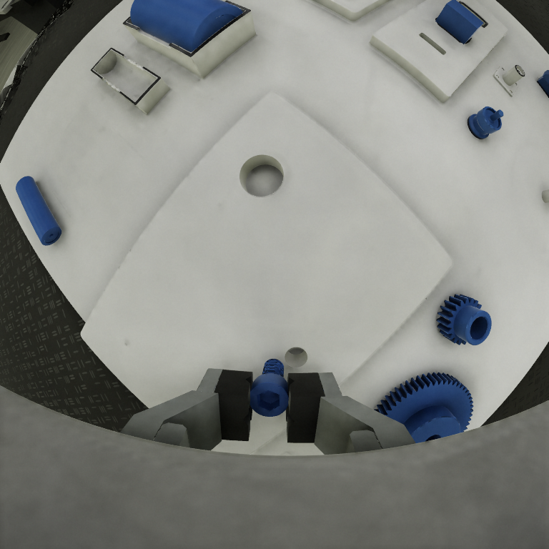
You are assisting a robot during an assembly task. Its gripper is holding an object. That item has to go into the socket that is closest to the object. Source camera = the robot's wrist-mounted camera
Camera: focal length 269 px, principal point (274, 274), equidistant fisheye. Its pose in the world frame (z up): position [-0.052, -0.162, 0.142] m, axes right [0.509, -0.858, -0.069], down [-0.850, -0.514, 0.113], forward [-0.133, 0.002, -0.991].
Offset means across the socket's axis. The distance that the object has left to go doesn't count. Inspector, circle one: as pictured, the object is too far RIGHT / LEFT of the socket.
Left
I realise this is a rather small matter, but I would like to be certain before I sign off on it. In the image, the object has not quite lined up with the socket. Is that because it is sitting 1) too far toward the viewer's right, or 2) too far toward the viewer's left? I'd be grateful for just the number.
2
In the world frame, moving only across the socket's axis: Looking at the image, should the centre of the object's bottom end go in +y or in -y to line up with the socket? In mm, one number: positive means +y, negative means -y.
-6
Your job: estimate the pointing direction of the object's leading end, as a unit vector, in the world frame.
[-0.07, -0.03, -1.00]
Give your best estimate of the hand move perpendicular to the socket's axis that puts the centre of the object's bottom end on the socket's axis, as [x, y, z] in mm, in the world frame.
[7.9, -5.6, 0.0]
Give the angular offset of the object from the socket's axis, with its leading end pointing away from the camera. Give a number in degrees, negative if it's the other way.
4
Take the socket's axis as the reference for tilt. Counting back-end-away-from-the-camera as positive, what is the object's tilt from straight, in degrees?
-4 degrees
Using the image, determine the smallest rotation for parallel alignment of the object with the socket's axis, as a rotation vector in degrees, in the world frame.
[2, -4, 0]
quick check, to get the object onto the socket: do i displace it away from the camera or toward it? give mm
toward the camera, 4 mm
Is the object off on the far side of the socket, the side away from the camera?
Yes
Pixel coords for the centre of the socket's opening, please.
(296, 357)
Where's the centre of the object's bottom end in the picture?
(274, 367)
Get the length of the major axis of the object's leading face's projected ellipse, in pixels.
20 px
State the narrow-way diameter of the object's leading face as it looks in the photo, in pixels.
18 px
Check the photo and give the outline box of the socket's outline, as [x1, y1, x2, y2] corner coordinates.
[285, 347, 307, 367]
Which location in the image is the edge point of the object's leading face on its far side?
(273, 376)
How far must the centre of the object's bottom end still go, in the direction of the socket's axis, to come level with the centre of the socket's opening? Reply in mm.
1 mm
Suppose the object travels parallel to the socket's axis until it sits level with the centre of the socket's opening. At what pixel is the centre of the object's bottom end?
(274, 365)
